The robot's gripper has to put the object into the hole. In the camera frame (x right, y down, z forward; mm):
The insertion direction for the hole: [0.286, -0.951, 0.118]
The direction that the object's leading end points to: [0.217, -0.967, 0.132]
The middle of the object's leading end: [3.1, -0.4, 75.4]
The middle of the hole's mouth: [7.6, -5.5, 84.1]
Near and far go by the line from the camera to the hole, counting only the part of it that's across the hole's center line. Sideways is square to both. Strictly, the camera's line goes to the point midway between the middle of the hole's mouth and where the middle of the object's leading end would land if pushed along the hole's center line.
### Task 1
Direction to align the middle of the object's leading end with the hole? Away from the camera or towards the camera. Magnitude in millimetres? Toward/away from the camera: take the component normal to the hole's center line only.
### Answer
away, 8.1 mm

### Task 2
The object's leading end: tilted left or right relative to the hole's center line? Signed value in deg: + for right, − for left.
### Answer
-4

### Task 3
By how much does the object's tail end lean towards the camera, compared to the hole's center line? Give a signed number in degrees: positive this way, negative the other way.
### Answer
1

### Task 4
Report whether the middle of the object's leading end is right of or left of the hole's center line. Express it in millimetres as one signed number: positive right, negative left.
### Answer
-2.4
